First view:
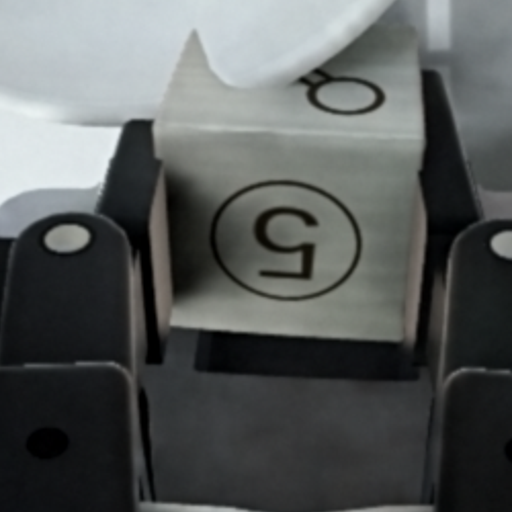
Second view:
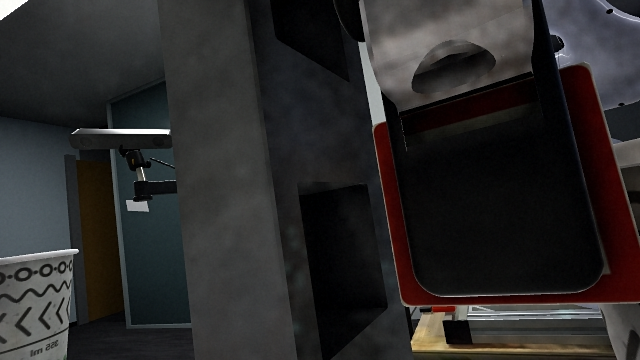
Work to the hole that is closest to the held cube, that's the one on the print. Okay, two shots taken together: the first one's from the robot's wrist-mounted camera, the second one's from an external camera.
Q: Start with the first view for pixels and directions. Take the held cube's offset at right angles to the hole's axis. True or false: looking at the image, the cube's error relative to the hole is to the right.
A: False

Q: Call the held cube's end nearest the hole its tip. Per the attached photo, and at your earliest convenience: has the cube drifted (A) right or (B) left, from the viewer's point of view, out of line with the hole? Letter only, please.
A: B

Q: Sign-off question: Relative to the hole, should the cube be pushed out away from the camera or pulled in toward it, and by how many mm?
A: Out away from the camera, 7.4 mm

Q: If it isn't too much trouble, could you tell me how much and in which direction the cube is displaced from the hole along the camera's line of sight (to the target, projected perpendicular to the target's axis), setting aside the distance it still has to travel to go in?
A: 7.4 mm toward the camera

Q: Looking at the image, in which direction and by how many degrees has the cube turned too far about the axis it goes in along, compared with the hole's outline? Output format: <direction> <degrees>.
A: clockwise 3
